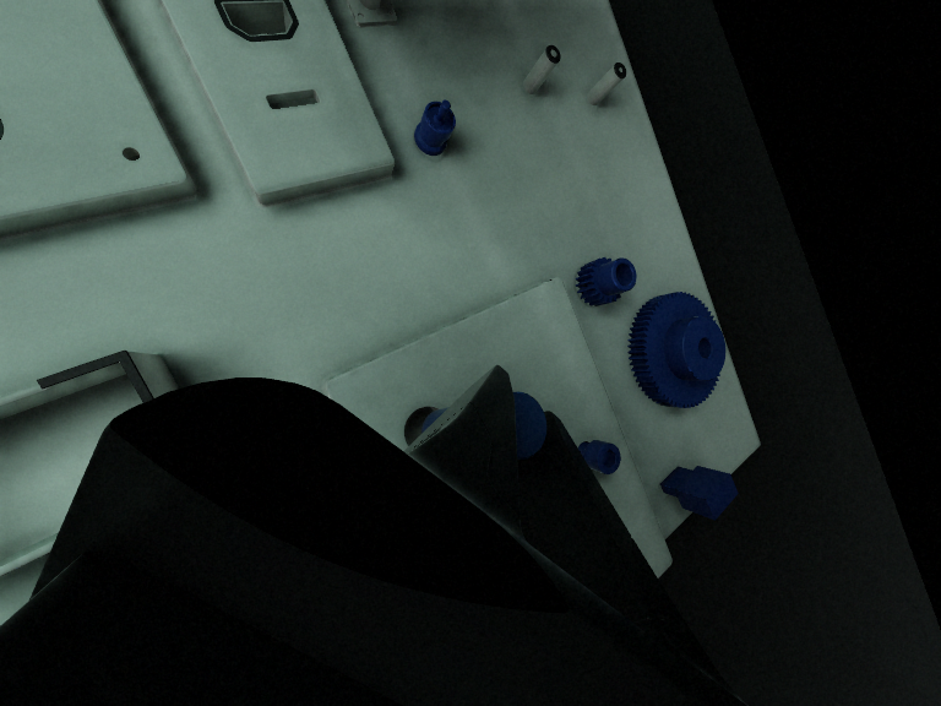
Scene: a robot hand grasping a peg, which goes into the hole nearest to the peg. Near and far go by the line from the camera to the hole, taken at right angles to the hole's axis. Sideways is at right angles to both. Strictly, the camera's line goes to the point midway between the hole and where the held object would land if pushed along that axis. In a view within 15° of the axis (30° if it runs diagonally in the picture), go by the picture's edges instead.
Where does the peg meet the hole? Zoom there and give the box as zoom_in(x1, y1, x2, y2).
zoom_in(380, 360, 560, 540)
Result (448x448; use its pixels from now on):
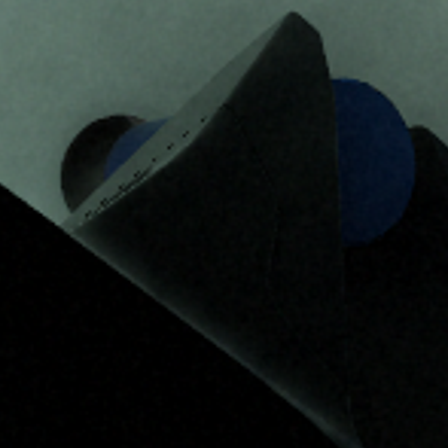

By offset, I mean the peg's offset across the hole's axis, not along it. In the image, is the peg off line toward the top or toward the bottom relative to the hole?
Toward the top

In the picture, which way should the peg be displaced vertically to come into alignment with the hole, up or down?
Down

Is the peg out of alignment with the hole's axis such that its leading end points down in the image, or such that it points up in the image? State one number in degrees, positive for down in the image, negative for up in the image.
11

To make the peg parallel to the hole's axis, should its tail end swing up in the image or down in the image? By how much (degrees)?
11° down

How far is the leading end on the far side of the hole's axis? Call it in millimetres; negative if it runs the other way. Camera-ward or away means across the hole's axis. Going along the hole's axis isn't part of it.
3.9

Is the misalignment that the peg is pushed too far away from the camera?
Yes

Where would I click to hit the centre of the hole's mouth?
(119, 173)

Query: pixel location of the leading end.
(154, 177)

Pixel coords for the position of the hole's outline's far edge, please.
(167, 198)

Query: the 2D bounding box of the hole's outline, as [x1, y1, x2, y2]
[61, 115, 174, 232]

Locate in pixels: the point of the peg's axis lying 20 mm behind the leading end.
(216, 171)

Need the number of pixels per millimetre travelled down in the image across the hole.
7.1

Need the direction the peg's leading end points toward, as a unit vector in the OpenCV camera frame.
[-0.45, 0.23, 0.86]

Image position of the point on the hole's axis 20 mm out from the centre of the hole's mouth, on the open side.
(163, 198)

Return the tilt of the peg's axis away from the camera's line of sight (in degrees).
22

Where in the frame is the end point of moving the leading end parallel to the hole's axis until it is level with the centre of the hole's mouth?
(147, 173)

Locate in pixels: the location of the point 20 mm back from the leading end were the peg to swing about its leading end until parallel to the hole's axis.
(206, 202)
